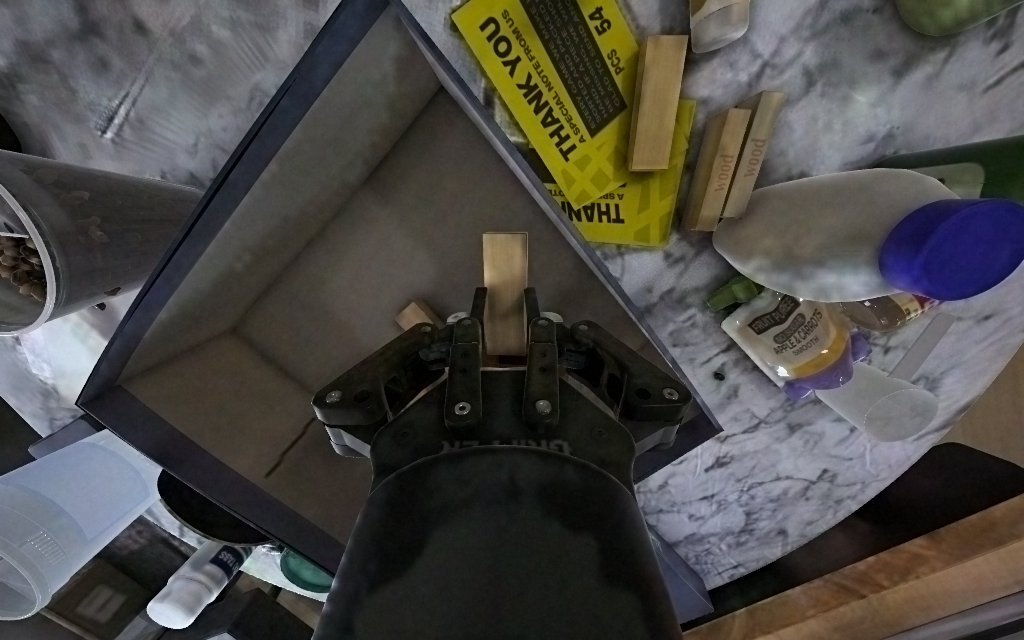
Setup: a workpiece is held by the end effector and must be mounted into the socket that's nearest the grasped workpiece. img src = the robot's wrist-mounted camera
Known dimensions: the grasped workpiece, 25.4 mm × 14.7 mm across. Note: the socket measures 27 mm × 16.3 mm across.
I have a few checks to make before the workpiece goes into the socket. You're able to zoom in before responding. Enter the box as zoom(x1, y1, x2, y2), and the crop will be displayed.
zoom(380, 200, 580, 400)
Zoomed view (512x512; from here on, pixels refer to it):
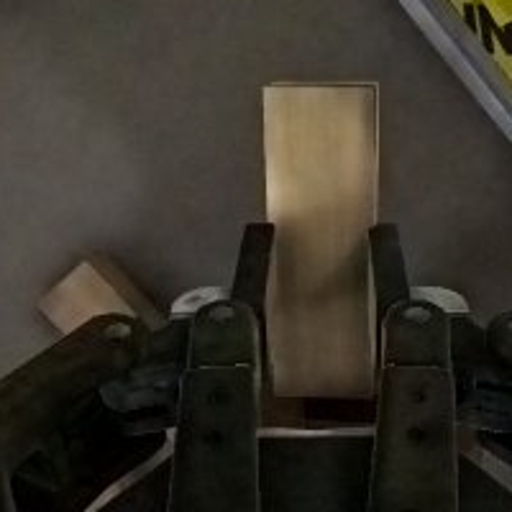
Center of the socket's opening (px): [349, 406]
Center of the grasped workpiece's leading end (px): [325, 386]
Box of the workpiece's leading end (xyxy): [273, 373, 375, 400]
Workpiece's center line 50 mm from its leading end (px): [323, 197]
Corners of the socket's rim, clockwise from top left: [303, 389], [404, 396], [400, 425], [292, 418]
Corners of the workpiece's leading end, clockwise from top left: [282, 373], [375, 376], [373, 400], [273, 396]
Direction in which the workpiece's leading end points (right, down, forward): [0.01, 0.94, 0.33]
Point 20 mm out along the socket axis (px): [350, 334]
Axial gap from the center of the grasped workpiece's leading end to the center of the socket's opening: 3.4 mm
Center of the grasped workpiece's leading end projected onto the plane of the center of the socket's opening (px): [325, 398]
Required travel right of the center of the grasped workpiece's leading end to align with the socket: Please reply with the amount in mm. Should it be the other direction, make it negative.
6.2
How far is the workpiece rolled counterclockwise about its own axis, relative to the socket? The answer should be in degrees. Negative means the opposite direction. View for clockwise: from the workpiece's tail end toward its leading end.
3
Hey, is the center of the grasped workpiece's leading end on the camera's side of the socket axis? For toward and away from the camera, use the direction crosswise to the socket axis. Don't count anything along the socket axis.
No
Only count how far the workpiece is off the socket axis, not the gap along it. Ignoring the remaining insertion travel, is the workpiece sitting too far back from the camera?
Yes.
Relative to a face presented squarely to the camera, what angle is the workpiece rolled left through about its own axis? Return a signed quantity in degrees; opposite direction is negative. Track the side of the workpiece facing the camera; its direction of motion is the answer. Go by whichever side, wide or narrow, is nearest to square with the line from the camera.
6
